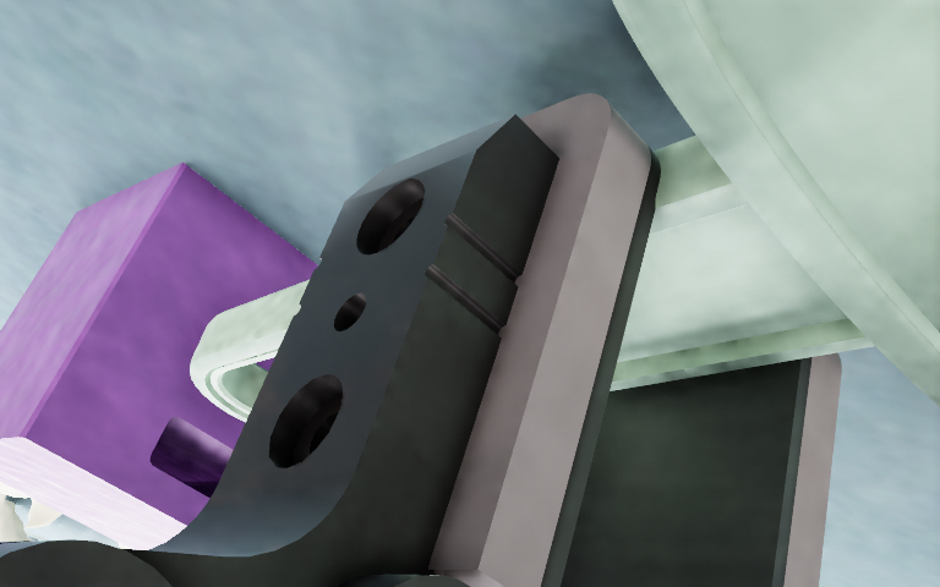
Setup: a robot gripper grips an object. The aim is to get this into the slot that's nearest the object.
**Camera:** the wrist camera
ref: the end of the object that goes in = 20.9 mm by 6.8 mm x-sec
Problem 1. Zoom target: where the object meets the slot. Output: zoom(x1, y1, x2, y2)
zoom(0, 147, 440, 587)
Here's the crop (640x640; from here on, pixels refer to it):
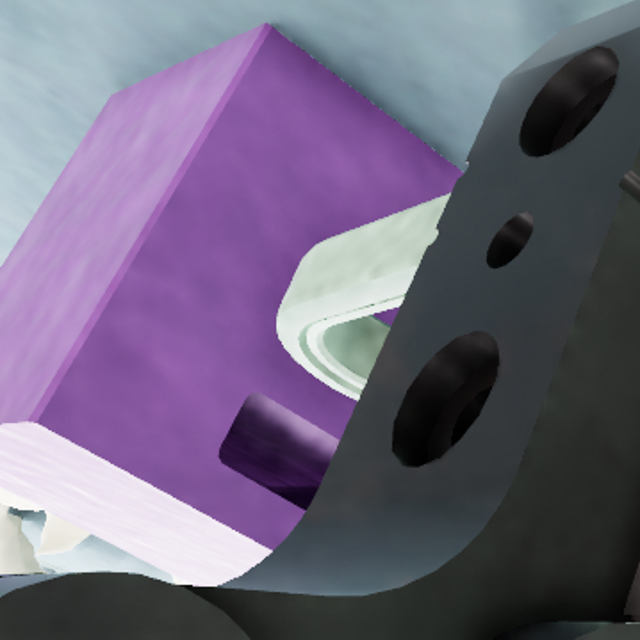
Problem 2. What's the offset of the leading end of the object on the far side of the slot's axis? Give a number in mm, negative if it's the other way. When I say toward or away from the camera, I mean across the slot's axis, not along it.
-7.4
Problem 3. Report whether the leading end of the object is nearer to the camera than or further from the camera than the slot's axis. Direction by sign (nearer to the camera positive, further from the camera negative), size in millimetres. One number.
7.4
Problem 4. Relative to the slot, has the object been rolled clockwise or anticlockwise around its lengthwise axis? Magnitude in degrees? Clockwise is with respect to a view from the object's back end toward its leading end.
anticlockwise, 1°
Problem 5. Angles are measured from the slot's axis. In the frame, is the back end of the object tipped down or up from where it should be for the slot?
up
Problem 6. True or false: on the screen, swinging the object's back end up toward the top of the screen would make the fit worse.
True
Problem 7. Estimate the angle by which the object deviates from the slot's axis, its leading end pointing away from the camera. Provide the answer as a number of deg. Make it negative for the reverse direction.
-4
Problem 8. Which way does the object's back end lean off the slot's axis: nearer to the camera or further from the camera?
further
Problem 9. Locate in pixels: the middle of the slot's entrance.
[324, 475]
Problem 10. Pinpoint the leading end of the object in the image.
[337, 352]
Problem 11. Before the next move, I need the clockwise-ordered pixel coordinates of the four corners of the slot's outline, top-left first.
[251, 387], [424, 491], [392, 560], [213, 458]
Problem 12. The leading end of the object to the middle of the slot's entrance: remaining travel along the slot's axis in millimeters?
16.3 mm
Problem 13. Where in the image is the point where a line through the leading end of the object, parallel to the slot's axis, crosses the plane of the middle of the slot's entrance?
[249, 363]
